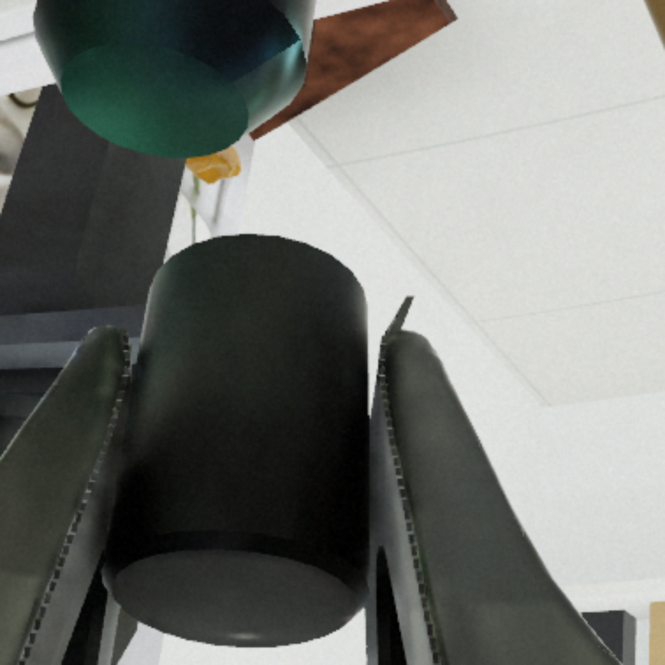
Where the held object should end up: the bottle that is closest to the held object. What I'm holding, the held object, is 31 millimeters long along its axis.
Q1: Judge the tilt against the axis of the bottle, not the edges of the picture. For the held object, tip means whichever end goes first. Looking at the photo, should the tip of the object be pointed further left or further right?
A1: It should be pointed further right.

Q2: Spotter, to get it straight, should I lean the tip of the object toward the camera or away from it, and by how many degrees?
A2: Toward the camera, 15°

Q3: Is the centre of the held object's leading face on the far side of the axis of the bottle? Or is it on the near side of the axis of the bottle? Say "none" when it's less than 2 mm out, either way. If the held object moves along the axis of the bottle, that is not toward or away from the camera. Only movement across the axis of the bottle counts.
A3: Far side

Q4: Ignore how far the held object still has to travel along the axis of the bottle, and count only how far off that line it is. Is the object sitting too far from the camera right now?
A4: Yes

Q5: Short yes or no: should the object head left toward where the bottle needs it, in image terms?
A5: Yes

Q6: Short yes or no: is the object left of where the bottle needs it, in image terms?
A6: No

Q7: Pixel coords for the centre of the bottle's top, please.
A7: [153, 104]

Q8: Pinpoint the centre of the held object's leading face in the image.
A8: [257, 308]

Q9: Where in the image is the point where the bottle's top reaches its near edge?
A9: [160, 41]

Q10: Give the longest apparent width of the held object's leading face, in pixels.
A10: 219 px

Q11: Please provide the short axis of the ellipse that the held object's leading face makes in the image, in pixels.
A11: 138 px

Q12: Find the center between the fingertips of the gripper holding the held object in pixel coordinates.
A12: [255, 370]

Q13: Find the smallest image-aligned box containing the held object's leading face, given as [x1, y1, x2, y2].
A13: [149, 233, 367, 372]

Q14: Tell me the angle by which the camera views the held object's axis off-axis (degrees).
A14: 50 degrees

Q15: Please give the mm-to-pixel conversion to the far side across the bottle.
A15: 5.7

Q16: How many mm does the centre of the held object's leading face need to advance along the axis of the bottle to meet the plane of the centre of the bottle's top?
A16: 16 mm

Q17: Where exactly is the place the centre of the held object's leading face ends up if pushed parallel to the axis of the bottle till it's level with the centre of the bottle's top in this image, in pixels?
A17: [280, 171]

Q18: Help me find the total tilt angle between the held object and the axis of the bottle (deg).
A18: 16 degrees
